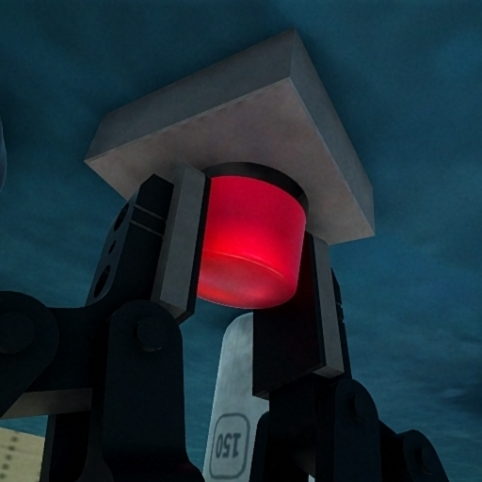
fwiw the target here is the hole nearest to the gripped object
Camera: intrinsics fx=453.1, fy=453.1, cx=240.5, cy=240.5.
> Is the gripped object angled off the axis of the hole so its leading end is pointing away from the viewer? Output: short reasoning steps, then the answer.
If it were straight, the gripped object would be seen about 52° from end-on
It's seen about 58° from end-on
Its back end leans 58 - 52 = 6° away from the viewer, so its leading end points toward the viewer
Final answer: no
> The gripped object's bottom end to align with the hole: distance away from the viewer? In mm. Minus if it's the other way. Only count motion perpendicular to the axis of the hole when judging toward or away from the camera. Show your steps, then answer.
Leading end at (244, 214), hole at (245, 206)
Gap along the axis ≈ 4.5 mm
Pushed straight in, it lands at (246, 200)
Its miss has a component of 6.1 px toward the viewer
Scale that way ≈ 2.51 px/mm
Offset = 6.1 / 2.51 = 2.4 mm
Final answer: 2.4
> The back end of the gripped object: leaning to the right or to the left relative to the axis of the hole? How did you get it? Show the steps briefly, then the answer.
Leading end at (244, 214)
10 mm back along its center line: (237, 249)
If it were straight, that would be at (239, 248)
The difference has a component of 2.3 px to the left
At about 4.28 px/mm, that's 2.3 / 4.28 = 0.5 mm
Its back end leans asin(0.5 / 10) = 3° that way, so its leading end points to the right
Final answer: left
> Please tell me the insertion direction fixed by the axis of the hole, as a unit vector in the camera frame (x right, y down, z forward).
[0.12, -0.81, 0.57]
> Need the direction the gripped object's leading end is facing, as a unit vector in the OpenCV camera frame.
[0.18, -0.86, 0.48]
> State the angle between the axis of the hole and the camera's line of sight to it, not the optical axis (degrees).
51 degrees
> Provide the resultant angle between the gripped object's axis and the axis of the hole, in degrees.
6 degrees
